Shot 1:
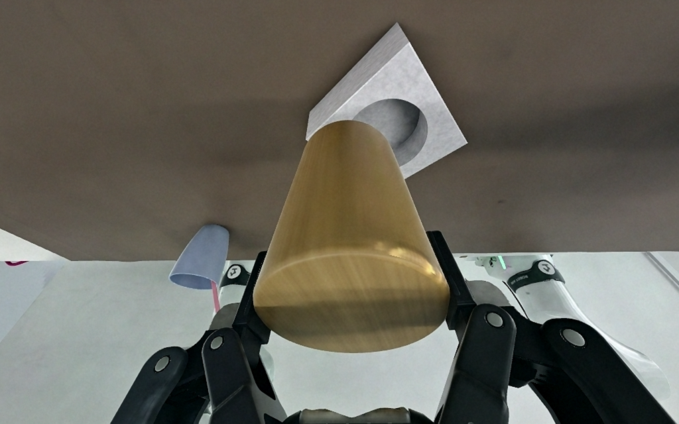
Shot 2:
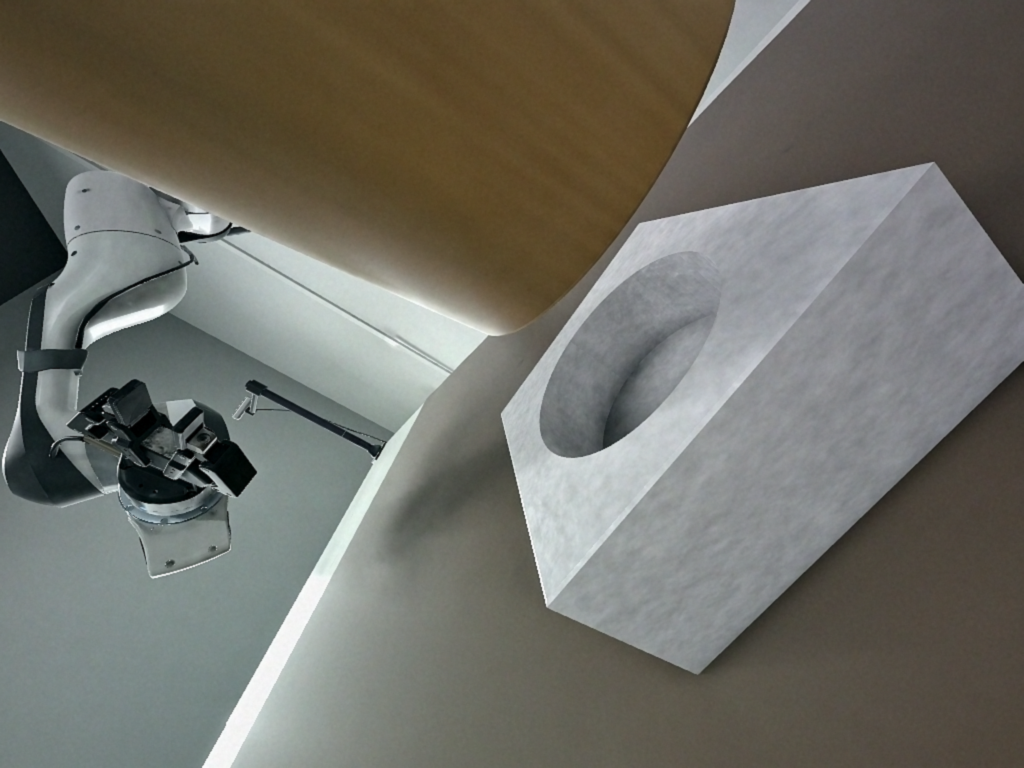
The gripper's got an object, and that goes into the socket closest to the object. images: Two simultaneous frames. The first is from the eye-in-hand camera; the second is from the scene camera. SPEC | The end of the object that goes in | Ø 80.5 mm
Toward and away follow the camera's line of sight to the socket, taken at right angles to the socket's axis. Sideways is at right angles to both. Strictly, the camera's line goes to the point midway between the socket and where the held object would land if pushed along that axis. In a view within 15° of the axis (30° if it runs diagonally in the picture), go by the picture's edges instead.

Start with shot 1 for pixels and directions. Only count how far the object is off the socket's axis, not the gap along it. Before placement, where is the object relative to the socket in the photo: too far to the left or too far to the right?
It's too far to the left.
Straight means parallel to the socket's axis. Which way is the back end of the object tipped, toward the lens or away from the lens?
Toward the lens
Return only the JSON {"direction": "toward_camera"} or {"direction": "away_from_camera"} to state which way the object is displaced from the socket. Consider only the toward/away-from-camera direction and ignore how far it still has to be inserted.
{"direction": "toward_camera"}
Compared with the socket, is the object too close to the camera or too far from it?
Too close
